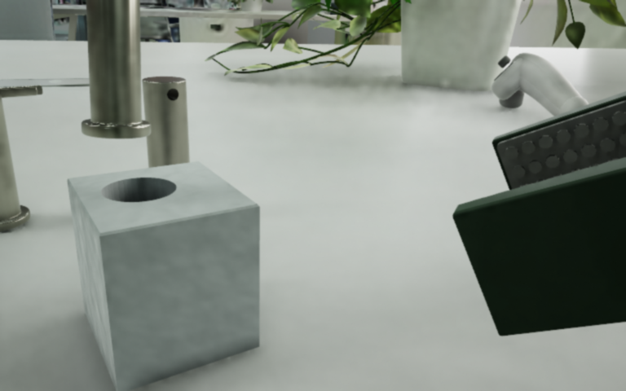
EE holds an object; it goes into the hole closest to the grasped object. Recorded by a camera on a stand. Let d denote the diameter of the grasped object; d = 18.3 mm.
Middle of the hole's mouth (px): x=139, y=189
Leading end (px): x=117, y=134
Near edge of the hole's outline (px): x=141, y=201
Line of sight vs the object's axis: 81.2 deg
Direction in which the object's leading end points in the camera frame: [-0.07, 0.97, 0.25]
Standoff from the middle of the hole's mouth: 17.4 mm
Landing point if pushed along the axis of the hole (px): x=122, y=191
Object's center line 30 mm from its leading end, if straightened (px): x=106, y=22

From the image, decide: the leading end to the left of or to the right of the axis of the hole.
Left

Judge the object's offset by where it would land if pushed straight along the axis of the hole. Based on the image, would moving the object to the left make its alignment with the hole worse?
Yes

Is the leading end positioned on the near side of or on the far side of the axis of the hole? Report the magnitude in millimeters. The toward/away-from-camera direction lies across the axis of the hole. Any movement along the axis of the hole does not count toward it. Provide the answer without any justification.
Near side, 1.4 mm

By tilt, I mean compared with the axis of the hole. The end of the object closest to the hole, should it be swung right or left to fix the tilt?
It should be swung right.

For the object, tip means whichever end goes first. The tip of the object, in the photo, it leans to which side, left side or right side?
left

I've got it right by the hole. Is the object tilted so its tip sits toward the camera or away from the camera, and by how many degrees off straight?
Tip toward the camera, 5.0°

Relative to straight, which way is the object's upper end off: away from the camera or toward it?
Its upper end is off away from the camera.
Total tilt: 6.1 deg
